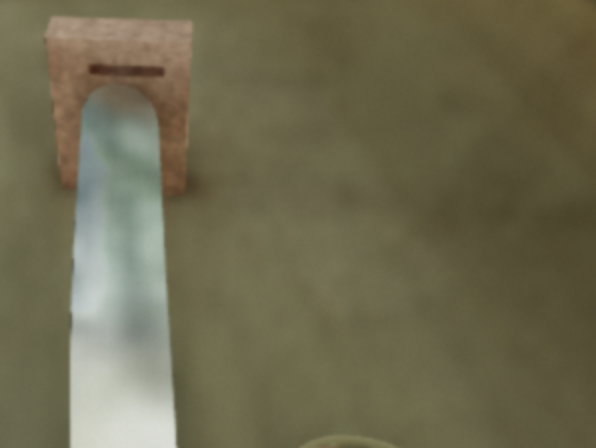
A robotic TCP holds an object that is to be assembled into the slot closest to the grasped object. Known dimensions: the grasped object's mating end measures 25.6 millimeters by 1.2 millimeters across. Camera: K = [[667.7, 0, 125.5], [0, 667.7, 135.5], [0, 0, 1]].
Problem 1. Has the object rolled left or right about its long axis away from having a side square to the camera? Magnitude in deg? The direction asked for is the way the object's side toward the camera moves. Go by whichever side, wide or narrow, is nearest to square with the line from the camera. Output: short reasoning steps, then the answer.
Across its leading end, its midline runs from (105, 83) to (135, 87)
Square to the camera, that would run from (104, 85) to (135, 85)
So it's rolled about 11° right
Final answer: 11 degrees right

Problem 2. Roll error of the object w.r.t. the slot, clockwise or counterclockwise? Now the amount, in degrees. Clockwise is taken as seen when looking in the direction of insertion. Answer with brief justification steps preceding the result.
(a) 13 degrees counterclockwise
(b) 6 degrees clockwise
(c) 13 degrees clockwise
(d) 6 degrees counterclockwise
Across its leading end, its midline runs from (105, 83) to (135, 87)
Matched to the slot, that would run from (104, 86) to (135, 85)
So it's rolled about 13° clockwise
Final answer: c

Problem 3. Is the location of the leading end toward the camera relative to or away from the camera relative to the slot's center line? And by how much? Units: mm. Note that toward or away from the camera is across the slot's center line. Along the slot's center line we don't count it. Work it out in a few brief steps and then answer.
Leading end at (120, 85), slot at (126, 71)
Gap along the axis ≈ 3.2 mm
Pushed straight in, it lands at (121, 80)
Its miss has a component of 10.6 px away from the camera
Scale that way ≈ 2.15 px/mm
Offset = 10.6 / 2.15 = 4.9 mm
Final answer: 4.9 mm away

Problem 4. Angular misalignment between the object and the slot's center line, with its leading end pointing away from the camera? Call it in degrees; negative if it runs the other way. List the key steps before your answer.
If it were straight, the object would be seen about 35° from end-on
It's seen about 42° from end-on
Its rear end leans 42 - 35 = 7° away from the camera, so its leading end points toward the camera
Final answer: -7

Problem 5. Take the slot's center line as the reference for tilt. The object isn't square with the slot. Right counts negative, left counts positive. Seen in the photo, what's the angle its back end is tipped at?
-7°

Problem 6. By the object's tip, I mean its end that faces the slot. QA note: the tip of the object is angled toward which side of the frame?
Left

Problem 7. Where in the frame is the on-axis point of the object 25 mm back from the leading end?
(120, 132)

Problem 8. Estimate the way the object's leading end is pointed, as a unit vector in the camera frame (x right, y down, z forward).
[-0.01, -0.73, 0.69]

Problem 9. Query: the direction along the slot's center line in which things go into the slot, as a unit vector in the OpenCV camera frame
[0.10, -0.63, 0.77]

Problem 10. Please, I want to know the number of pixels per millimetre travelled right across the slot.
2.6

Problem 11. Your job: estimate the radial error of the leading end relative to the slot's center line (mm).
5.1
